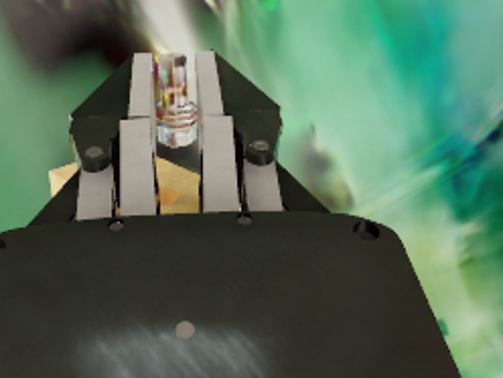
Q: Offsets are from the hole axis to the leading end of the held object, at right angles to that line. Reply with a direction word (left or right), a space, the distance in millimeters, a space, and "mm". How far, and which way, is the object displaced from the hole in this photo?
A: right 9 mm

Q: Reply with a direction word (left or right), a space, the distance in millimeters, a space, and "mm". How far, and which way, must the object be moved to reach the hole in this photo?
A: left 9 mm

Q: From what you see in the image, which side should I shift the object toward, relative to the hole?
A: The left

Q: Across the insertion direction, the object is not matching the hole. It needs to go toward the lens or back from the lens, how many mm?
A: Back from the lens, 9 mm.

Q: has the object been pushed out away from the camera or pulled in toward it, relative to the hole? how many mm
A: pulled in toward the camera, 9 mm
